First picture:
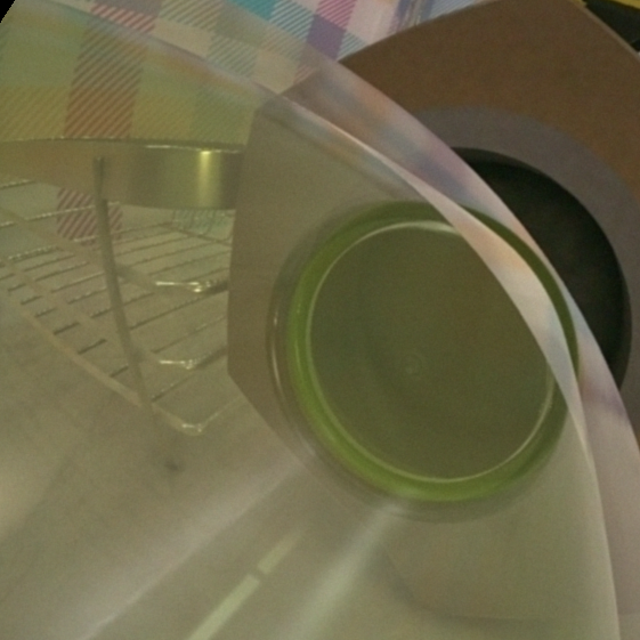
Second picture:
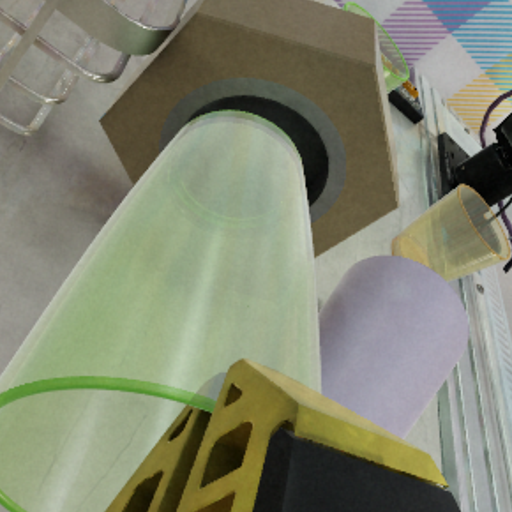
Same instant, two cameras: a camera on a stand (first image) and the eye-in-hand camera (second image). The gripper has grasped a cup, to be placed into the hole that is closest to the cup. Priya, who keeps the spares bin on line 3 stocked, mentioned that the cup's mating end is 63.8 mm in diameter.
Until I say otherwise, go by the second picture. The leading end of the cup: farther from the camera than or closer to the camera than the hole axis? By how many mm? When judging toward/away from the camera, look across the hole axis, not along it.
farther, 3.9 mm
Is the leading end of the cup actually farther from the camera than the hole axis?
yes
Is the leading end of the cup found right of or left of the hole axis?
left
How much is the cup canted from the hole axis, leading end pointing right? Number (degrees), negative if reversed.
-1
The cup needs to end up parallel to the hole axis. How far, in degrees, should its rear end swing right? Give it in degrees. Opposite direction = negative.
-1
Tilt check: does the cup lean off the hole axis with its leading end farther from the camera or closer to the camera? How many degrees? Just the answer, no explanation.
farther, 4°
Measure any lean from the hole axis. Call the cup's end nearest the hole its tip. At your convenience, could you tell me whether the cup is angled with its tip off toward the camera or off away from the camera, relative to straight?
Away
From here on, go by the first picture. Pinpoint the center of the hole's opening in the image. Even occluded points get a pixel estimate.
(446, 332)
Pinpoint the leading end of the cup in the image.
(419, 359)
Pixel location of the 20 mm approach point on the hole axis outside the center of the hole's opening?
(397, 372)
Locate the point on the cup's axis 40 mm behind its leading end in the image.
(274, 463)
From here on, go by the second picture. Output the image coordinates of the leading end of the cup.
(235, 170)
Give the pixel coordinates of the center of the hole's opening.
(251, 165)
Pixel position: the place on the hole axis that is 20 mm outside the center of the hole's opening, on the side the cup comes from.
(243, 193)
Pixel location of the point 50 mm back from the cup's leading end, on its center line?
(214, 245)
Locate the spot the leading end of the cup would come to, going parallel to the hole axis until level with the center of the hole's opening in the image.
(236, 168)
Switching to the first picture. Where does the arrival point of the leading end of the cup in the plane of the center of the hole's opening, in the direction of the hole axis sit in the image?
(423, 356)
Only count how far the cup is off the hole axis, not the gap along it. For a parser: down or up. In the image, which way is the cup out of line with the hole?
down
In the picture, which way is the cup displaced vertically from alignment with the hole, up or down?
Down
